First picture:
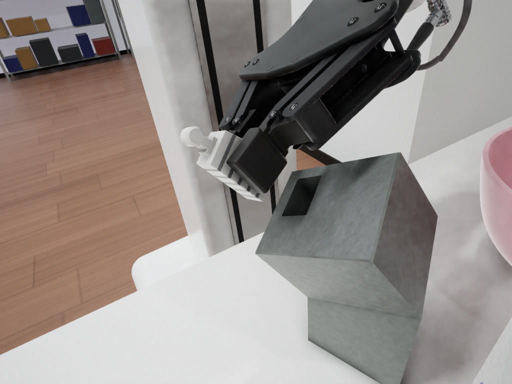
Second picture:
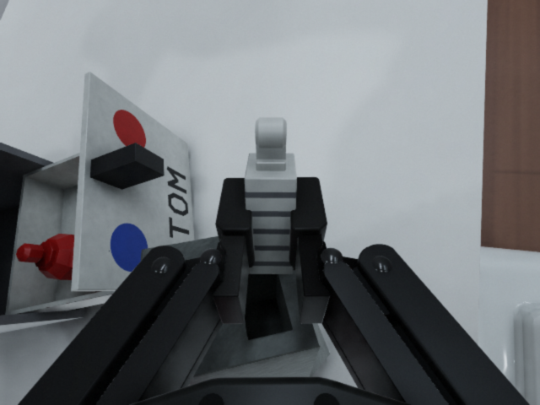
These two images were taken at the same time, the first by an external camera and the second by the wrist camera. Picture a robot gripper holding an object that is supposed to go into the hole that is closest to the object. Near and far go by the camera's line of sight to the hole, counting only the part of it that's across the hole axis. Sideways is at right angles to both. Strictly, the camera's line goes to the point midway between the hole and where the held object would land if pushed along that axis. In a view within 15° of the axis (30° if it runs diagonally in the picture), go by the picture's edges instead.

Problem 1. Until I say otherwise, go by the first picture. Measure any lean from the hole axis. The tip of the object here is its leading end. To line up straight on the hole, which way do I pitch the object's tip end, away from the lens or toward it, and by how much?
Toward the lens, 6°

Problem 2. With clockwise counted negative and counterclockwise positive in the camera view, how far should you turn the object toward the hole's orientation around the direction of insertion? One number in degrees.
+13°

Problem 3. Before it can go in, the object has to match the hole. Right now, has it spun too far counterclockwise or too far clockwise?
clockwise

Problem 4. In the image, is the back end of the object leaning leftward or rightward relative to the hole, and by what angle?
Leftward, 13°

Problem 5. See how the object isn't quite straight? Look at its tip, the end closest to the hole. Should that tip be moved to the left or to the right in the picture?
Left

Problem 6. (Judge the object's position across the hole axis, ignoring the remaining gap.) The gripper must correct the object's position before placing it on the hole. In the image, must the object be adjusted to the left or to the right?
To the right
